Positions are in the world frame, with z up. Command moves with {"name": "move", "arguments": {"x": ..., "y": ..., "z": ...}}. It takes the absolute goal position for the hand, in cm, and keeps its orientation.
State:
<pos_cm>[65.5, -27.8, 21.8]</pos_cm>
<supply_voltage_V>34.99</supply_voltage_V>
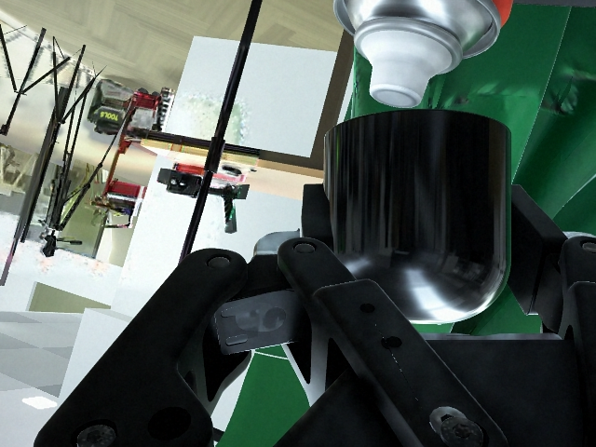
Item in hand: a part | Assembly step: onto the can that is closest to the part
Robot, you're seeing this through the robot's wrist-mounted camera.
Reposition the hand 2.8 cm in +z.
{"name": "move", "arguments": {"x": 65.5, "y": -27.8, "z": 24.6}}
